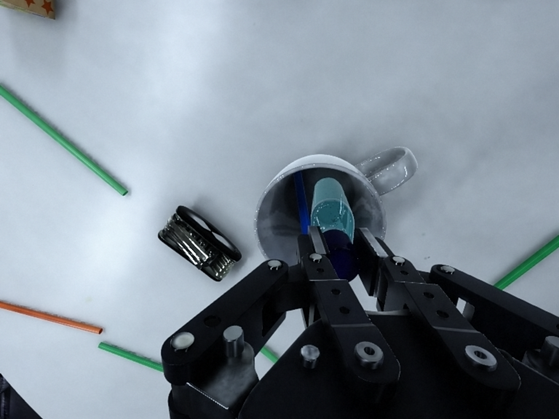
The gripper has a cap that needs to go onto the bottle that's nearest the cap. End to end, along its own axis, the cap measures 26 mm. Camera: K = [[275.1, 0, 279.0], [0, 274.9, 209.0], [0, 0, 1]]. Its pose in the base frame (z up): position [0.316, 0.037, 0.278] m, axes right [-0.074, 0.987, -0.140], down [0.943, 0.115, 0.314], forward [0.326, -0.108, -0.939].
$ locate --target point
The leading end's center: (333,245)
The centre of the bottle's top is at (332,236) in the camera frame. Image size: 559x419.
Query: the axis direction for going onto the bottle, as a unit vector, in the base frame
[0.00, 0.00, -1.00]
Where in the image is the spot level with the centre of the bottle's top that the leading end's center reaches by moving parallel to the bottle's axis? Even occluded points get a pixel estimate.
(332,233)
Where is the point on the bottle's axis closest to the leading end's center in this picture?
(333,249)
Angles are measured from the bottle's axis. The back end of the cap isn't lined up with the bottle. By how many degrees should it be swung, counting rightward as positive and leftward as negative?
-4°
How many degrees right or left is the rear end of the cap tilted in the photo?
4° right.
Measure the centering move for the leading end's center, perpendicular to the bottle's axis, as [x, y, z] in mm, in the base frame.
[2.8, 0.8, 0.0]
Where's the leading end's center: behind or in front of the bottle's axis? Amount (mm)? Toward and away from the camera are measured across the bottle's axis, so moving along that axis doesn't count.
In front, 2.9 mm
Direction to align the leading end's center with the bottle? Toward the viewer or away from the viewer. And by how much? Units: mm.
Away, 2.9 mm
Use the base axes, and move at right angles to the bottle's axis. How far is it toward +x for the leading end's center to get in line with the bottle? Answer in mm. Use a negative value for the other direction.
2.8
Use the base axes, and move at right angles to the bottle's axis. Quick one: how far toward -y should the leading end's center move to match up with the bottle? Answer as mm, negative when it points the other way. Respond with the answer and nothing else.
-0.8
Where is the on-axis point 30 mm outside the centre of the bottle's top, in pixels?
(334,257)
